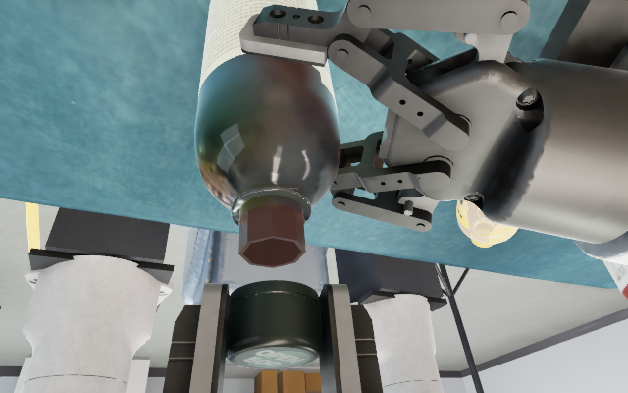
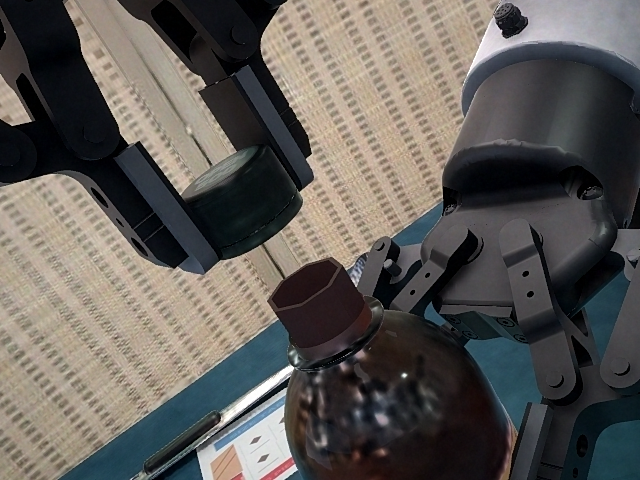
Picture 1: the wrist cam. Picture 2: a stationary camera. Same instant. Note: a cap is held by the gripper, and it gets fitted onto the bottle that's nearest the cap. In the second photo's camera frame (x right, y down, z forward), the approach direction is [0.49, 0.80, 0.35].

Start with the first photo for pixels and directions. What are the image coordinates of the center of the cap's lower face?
x=274, y=298
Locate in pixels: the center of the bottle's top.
x=272, y=253
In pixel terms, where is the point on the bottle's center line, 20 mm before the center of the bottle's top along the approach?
x=273, y=305
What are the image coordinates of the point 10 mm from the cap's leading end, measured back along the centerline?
x=274, y=329
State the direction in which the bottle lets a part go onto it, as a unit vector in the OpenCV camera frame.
[-0.08, -0.80, 0.59]
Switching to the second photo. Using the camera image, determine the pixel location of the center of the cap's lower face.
x=258, y=227
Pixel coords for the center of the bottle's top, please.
x=304, y=283
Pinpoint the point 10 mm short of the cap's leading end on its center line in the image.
x=238, y=198
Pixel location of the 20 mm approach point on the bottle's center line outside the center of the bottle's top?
x=267, y=226
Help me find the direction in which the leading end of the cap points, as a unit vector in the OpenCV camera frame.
[0.51, 0.78, 0.36]
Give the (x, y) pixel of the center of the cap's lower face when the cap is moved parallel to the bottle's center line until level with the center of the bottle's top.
x=294, y=282
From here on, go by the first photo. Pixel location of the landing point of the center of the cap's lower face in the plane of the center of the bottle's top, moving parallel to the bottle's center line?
x=272, y=246
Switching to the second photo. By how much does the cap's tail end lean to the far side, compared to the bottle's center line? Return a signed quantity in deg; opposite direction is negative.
0
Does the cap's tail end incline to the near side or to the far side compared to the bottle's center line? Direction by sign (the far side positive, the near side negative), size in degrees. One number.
0
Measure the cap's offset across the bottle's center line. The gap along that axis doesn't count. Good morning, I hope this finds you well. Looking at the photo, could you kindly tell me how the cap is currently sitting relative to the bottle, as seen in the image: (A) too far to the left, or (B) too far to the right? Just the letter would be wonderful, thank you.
A
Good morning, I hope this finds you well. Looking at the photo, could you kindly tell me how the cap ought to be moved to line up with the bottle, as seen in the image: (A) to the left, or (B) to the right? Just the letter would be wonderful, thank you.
B
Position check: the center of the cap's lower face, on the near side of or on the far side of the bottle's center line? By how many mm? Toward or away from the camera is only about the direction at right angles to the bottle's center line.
4.8 mm to the far side
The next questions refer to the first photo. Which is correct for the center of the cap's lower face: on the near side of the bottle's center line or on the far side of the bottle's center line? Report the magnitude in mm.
5.3 mm to the near side
